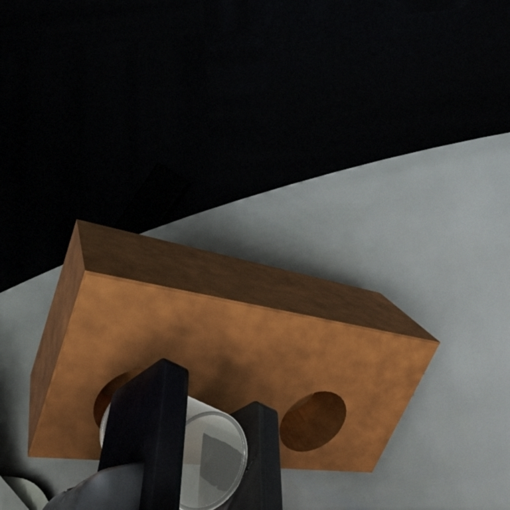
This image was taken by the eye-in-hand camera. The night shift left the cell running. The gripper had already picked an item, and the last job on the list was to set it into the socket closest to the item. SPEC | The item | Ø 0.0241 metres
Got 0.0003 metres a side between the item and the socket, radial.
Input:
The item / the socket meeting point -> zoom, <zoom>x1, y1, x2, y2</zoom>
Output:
<zoom>0, 250, 260, 510</zoom>
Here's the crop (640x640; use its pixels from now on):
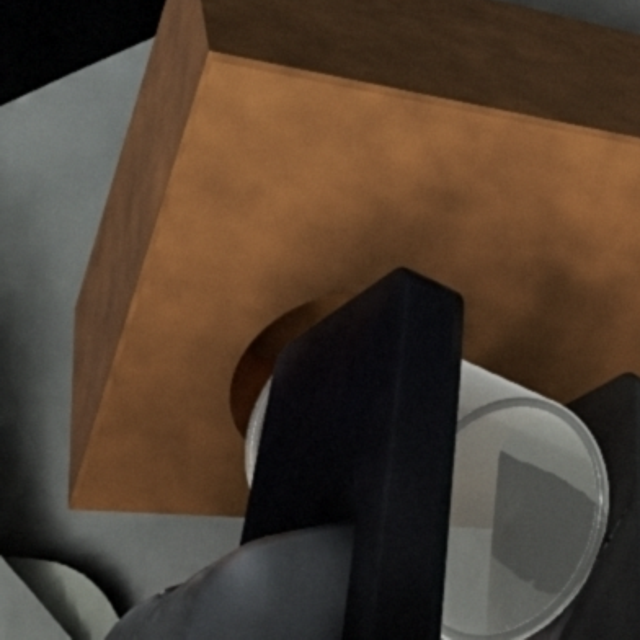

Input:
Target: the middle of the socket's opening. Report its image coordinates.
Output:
(341, 383)

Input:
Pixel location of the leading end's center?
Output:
(351, 434)

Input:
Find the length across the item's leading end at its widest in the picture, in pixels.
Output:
234

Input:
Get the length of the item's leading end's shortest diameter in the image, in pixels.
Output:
192

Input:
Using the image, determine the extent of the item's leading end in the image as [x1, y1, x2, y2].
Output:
[244, 323, 449, 547]

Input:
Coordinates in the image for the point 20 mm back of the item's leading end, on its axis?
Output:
(437, 481)

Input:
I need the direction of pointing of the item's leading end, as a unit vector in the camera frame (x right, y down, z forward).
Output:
[-0.59, 0.03, 0.81]

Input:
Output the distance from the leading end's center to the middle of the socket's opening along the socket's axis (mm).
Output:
8.4

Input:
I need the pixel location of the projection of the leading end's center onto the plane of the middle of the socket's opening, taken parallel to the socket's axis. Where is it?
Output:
(340, 386)

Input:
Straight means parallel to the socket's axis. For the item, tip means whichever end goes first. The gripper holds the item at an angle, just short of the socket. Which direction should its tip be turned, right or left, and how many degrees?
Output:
Right, 19.7 degrees

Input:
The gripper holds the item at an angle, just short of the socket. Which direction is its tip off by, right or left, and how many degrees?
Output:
Left, 19.7 degrees

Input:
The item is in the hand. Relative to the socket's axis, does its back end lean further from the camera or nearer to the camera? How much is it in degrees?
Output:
20.3° nearer

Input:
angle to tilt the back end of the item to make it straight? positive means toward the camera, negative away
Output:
-20.3°
